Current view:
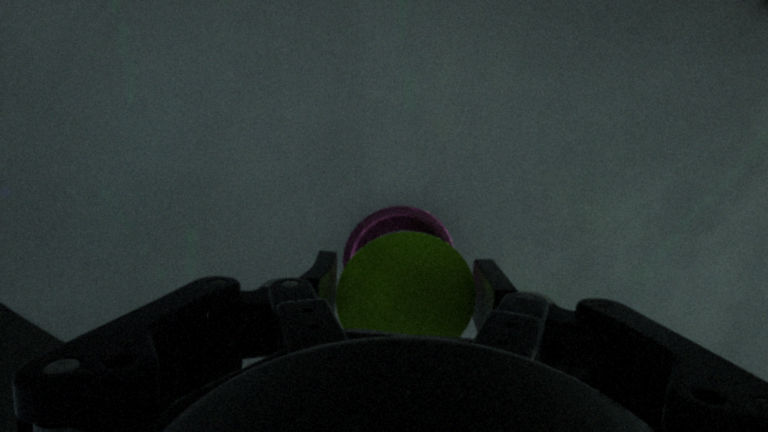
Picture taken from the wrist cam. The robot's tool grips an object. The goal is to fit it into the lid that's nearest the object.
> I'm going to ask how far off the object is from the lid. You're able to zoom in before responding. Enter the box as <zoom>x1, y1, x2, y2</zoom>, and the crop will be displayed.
<zoom>330, 160, 510, 340</zoom>
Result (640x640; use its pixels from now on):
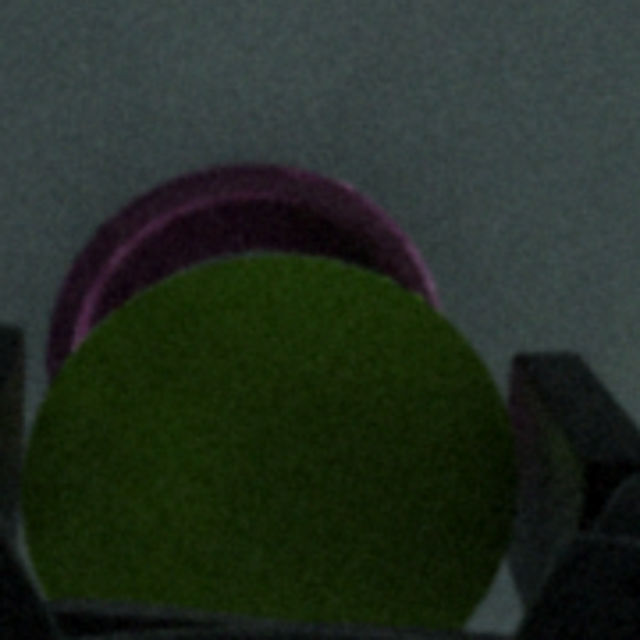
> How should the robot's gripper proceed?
Swing the object's rear end 3.7° farther from the camera, pivoting on its leading end. Move the object 3 mm closer to the camera. Then push it straight in.
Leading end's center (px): (252, 394)
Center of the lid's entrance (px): (245, 355)
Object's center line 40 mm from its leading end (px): (252, 483)
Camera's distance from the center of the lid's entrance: 21.2 cm
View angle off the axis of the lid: 15.1°
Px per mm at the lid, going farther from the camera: 7.6
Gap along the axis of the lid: 8 mm
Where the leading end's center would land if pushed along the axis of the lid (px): (251, 377)
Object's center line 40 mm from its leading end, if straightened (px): (259, 508)
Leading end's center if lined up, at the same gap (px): (246, 372)
